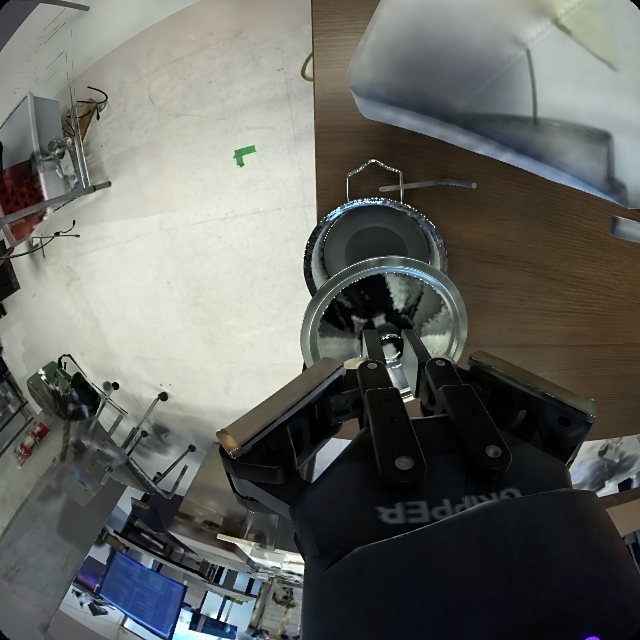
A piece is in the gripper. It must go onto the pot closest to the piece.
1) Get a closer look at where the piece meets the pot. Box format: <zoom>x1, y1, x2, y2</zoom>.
<zoom>210, 140, 520, 450</zoom>
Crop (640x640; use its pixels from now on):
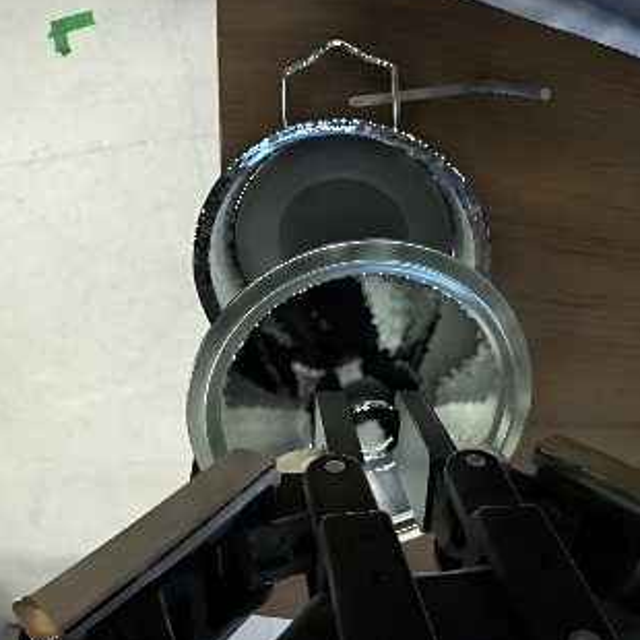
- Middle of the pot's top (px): [341, 271]
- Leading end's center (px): [364, 410]
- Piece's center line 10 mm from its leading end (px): [370, 429]
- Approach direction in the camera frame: [0.18, -0.51, 0.84]
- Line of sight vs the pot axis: 21 degrees
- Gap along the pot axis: 45 mm
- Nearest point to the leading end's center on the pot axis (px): [337, 335]
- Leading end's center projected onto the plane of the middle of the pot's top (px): [364, 336]
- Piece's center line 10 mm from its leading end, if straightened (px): [364, 431]

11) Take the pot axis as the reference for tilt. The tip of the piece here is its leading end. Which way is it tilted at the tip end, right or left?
left

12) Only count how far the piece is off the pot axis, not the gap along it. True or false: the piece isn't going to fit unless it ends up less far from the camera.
True

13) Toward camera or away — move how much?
23 mm toward the camera.

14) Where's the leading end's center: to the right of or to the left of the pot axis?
Right

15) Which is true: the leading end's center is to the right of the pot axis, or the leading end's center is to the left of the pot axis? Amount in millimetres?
Right, 8 mm

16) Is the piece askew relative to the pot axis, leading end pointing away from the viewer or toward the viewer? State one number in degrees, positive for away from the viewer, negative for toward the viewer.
+5
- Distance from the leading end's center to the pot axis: 25 mm
